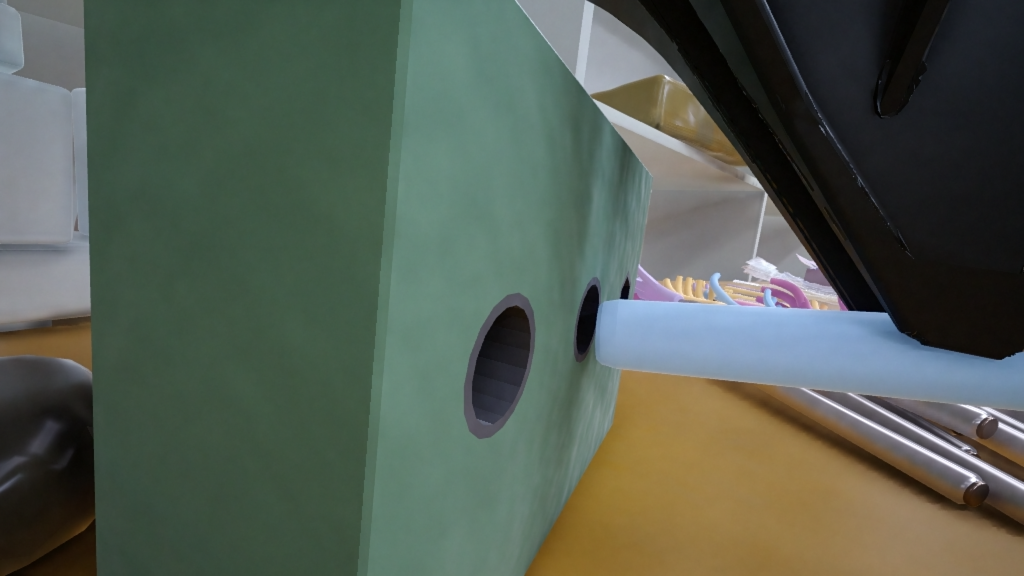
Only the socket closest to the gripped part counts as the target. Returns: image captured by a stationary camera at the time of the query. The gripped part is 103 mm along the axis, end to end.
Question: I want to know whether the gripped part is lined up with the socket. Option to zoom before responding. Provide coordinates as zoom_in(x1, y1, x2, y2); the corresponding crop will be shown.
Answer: zoom_in(550, 100, 980, 530)
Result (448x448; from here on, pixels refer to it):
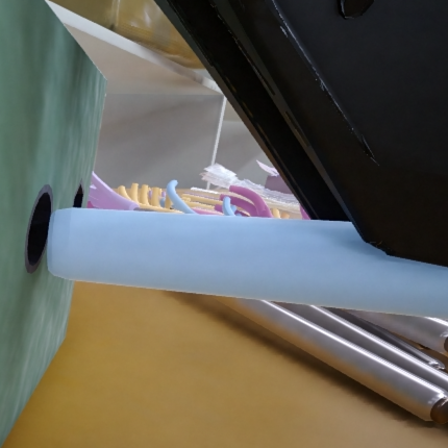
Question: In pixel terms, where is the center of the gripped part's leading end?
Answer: (50, 242)
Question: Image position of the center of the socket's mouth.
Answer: (40, 229)
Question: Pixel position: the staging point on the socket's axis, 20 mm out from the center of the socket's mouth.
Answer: (157, 253)
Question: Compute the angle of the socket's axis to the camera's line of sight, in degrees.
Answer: 76
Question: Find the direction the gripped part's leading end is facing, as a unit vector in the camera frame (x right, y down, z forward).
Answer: [-0.95, -0.05, 0.30]
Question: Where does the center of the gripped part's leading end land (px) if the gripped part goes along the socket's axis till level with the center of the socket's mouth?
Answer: (37, 239)
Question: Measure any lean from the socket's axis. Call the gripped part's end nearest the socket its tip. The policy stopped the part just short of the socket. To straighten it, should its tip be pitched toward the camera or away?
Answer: Its tip should be pitched away from the camera.
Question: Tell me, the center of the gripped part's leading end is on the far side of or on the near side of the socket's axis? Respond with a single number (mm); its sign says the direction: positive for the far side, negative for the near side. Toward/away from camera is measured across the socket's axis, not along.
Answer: 0
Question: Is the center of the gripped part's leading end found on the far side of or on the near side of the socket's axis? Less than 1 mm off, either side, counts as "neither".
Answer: neither
